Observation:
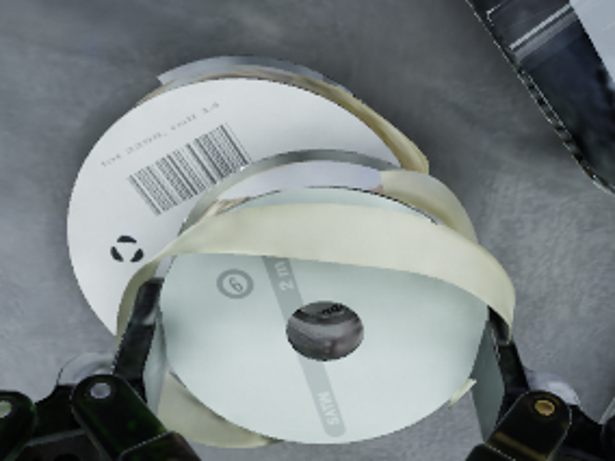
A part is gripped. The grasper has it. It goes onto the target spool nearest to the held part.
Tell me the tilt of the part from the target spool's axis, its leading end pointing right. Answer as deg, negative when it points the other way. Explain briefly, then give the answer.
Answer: Leading end at (324, 286)
30 mm back along its center line: (324, 358)
If it were straight, that would be at (331, 351)
The difference has a component of 7.1 px left
At about 4.13 px/mm, that's 7.1 / 4.13 = 1.7 mm
Its back end leans asin(1.7 / 30) = 3° that way, so its leading end points right
So: 3
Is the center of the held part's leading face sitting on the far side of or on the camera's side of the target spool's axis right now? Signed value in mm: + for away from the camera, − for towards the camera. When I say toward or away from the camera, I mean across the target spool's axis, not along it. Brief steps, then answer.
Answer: Leading end at (324, 286), target spool at (250, 254)
Gap along the axis ≈ 10.8 mm
Pushed straight on, it lands at (322, 266)
Its miss has a component of 13.9 px away from the camera
Scale that way ≈ 3.05 px/mm
Offset = 13.9 / 3.05 = 4.6 mm
So: 4.6
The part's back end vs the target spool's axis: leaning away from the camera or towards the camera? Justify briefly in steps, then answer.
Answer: Leading end at (324, 286)
30 mm back along its center line: (324, 358)
If it were straight, that would be at (331, 351)
The difference has a component of 7.0 px away from the camera
At about 3.31 px/mm, that's 7.0 / 3.31 = 2.1 mm
Its back end leans asin(2.1 / 30) = 4° that way, so its leading end points towards the camera
So: Away
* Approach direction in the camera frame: [-0.10, -0.52, 0.85]
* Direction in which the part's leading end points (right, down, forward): [-0.04, -0.58, 0.81]
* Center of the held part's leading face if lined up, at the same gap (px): (249, 274)
